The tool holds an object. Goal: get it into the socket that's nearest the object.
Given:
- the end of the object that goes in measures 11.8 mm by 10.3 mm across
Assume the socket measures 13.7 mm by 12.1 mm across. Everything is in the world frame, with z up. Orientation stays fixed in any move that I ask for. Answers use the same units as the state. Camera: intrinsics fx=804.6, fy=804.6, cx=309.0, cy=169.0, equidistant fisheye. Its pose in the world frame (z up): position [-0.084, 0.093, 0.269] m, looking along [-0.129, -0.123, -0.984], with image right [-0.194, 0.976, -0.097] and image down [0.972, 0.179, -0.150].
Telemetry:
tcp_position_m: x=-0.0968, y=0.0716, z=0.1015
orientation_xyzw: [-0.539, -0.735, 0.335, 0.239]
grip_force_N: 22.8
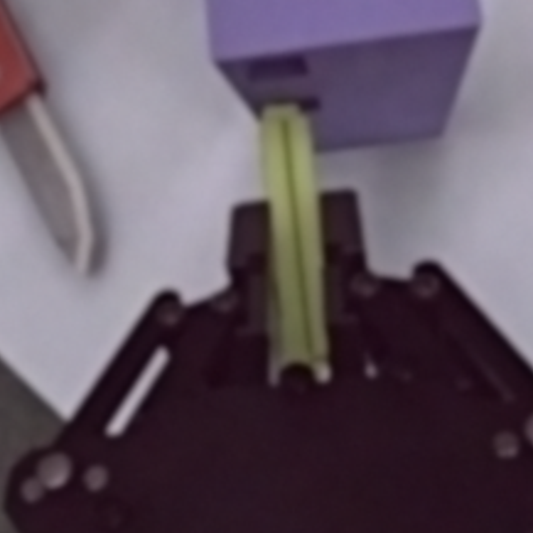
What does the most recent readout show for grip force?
22.8 N
